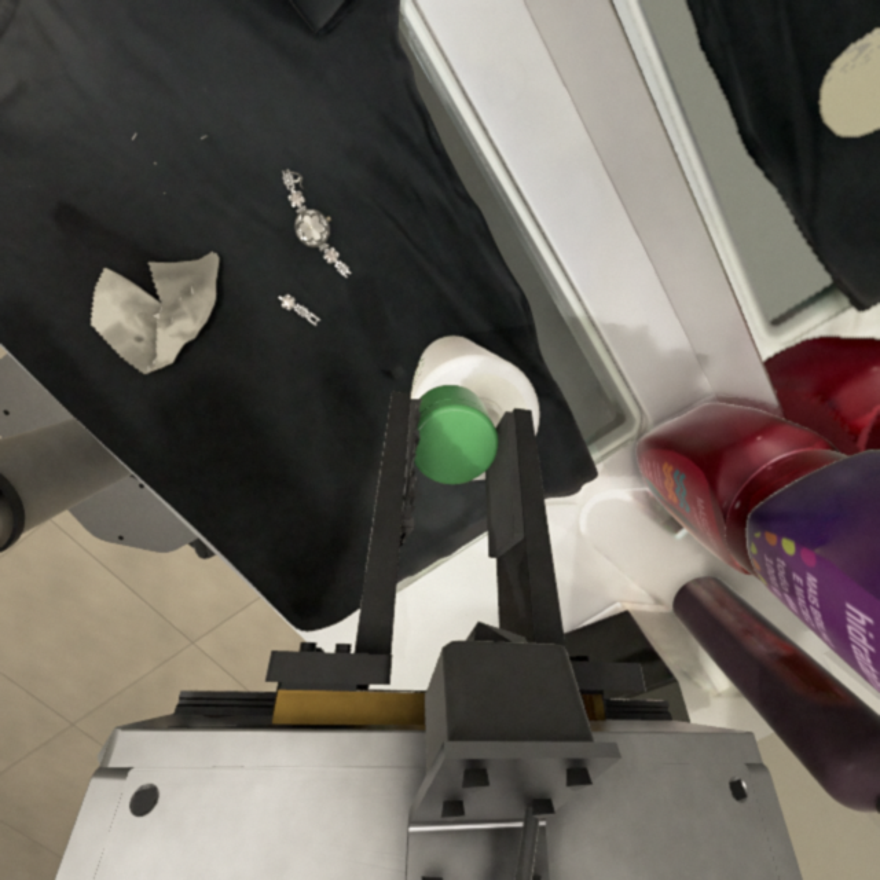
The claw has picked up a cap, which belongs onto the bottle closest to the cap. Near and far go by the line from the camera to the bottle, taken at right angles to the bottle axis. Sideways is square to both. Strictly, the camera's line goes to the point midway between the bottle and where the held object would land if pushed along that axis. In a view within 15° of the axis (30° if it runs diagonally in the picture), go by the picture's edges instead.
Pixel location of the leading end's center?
(448, 421)

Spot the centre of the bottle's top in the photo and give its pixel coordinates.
(480, 430)

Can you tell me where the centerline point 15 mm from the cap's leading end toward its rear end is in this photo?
(452, 436)

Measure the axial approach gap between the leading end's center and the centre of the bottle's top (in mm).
17

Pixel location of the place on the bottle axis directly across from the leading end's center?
(486, 440)

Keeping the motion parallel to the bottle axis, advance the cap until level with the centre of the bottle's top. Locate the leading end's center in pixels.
(445, 412)

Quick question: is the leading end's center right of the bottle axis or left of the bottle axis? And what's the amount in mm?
11 mm left

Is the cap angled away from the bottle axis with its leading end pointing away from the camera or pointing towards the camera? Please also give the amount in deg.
8° towards

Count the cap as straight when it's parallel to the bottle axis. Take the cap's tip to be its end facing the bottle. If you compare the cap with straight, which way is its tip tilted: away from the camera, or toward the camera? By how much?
Toward the camera, 8 degrees

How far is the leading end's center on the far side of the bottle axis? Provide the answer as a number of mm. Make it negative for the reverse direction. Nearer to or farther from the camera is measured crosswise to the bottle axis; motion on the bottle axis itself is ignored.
-14

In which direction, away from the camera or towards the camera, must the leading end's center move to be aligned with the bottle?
Away
